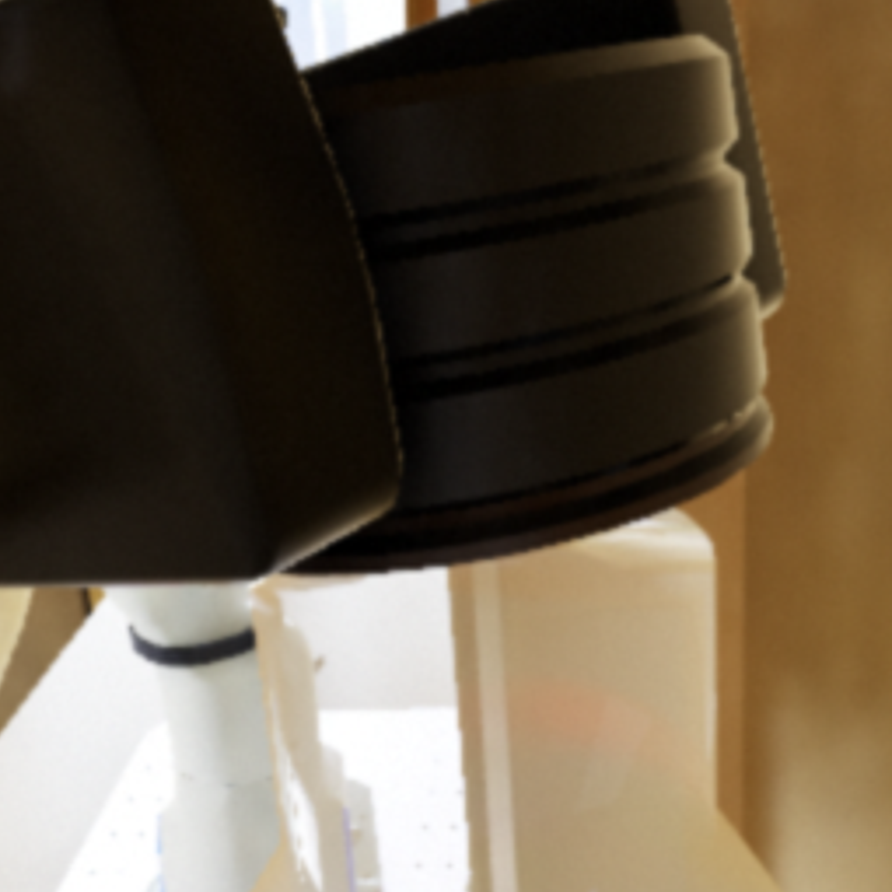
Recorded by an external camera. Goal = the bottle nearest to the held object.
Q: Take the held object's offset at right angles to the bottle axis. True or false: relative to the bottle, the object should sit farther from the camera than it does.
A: True
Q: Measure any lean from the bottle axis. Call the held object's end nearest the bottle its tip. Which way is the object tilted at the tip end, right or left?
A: Right
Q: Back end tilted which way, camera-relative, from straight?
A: Away from the camera.
